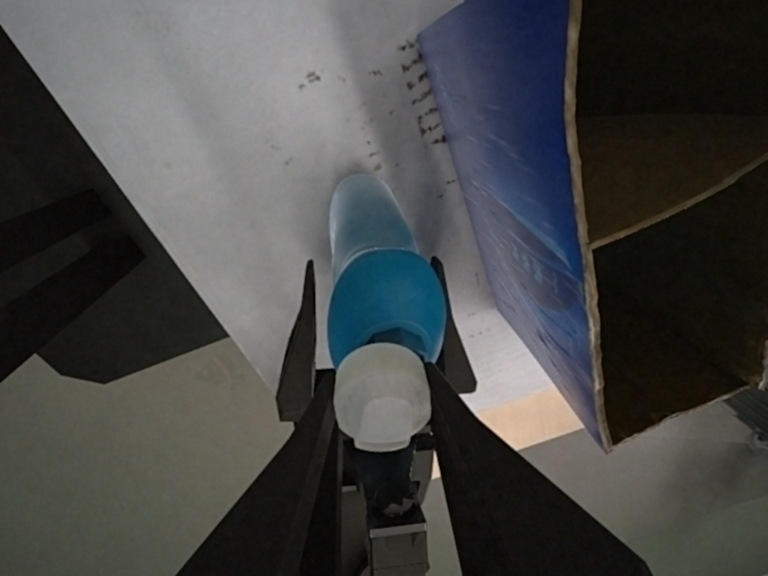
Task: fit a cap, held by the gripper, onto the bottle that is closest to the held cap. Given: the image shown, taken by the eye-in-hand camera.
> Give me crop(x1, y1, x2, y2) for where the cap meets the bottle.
crop(280, 300, 470, 490)
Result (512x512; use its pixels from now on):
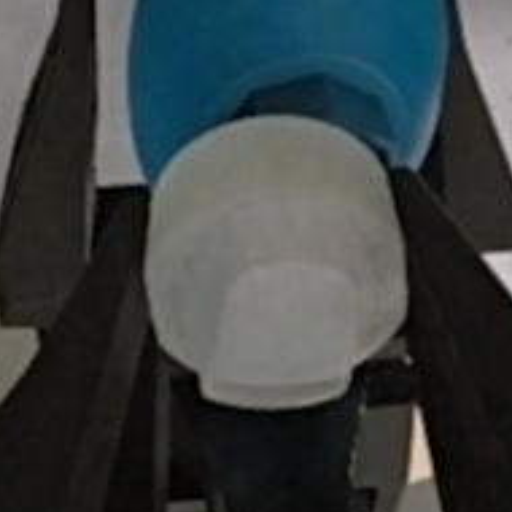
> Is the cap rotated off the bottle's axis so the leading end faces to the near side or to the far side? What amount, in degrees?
0 degrees
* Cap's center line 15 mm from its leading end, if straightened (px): (287, 301)
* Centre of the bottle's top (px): (316, 195)
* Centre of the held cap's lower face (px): (272, 212)
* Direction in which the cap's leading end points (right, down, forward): [-0.06, -0.49, 0.87]
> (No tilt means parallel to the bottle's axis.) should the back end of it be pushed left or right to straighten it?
right
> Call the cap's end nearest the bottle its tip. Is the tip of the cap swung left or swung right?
It's swung right.
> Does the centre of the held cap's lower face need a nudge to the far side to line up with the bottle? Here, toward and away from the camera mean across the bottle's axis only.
Yes
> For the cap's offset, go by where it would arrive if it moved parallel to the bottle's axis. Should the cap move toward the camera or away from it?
away
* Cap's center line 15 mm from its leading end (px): (279, 303)
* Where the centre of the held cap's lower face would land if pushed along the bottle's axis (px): (268, 191)
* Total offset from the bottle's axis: 6.7 mm
